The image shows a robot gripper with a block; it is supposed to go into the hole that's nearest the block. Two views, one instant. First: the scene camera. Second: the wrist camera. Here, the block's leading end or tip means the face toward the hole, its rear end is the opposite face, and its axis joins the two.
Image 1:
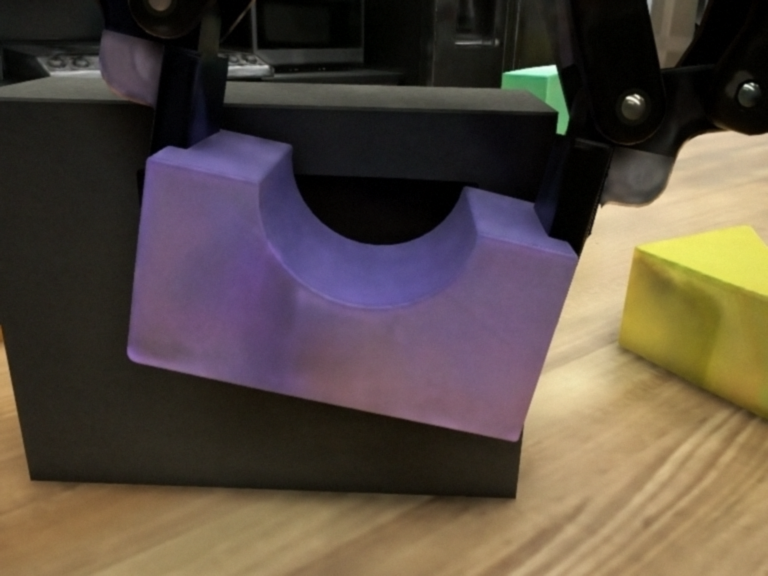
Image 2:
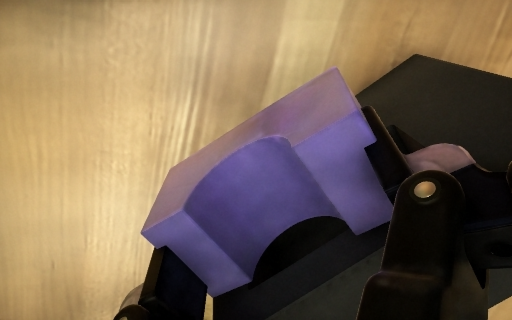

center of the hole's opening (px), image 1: (307, 259)
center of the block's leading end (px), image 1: (356, 247)
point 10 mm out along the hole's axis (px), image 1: (301, 274)
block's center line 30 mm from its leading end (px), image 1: (343, 295)
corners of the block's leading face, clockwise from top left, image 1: (202, 124), (543, 200), (494, 358), (182, 291)
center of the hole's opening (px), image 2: (326, 200)
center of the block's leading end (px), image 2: (300, 219)
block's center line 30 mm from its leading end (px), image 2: (254, 160)
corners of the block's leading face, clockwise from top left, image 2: (224, 226), (383, 143), (420, 209), (211, 301)
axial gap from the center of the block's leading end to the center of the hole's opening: 2 mm
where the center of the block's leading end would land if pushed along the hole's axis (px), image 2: (303, 223)
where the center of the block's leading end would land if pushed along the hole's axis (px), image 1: (356, 244)

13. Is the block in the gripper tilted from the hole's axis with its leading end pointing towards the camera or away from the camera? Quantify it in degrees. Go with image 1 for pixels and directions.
away, 1°

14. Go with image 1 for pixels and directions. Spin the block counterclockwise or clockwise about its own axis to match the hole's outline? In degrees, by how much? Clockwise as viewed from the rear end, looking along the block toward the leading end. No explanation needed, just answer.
counterclockwise, 11°

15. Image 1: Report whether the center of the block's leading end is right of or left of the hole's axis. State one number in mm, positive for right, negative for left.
10

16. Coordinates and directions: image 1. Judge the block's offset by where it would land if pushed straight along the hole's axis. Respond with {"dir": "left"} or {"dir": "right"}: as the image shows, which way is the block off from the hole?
{"dir": "right"}

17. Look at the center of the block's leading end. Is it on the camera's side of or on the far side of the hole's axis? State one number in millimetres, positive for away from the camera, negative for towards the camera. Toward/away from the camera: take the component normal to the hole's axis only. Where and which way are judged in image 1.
-7

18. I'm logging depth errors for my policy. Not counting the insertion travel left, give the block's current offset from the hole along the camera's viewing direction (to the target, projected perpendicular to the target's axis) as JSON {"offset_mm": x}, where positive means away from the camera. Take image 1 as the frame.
{"offset_mm": -7}
